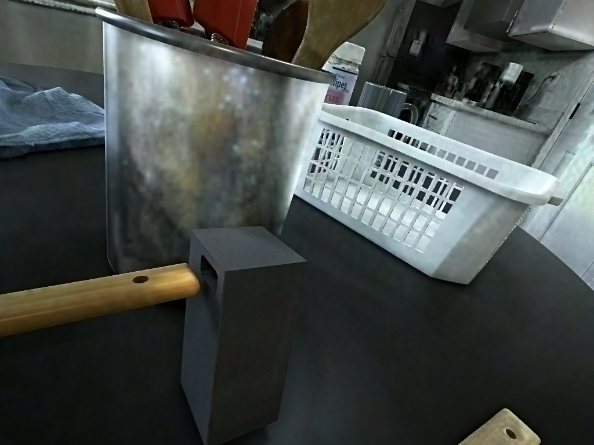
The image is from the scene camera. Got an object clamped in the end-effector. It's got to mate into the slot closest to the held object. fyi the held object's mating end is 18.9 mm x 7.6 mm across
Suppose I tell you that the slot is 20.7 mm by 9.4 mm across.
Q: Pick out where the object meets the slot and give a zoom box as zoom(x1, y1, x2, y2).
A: zoom(20, 185, 280, 445)
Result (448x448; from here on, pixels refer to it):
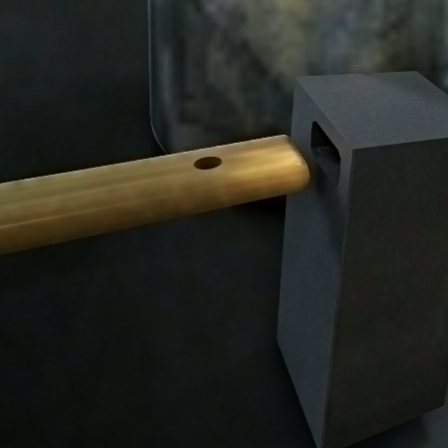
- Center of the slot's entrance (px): [324, 152]
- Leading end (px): [300, 159]
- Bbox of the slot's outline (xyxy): [310, 121, 340, 186]
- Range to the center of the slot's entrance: 14.1 cm
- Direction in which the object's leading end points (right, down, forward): [0.84, -0.10, 0.54]
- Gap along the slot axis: 3.9 mm
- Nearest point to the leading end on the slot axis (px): [308, 154]
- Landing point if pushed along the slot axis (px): [316, 157]

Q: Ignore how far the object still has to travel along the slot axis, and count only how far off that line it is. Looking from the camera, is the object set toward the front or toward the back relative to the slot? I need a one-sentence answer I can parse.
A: It is set toward the back.

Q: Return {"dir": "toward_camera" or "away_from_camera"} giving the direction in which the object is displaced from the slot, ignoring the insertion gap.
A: {"dir": "away_from_camera"}

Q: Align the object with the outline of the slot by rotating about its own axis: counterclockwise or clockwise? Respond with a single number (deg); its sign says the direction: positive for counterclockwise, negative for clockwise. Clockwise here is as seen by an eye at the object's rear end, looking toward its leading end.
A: -1
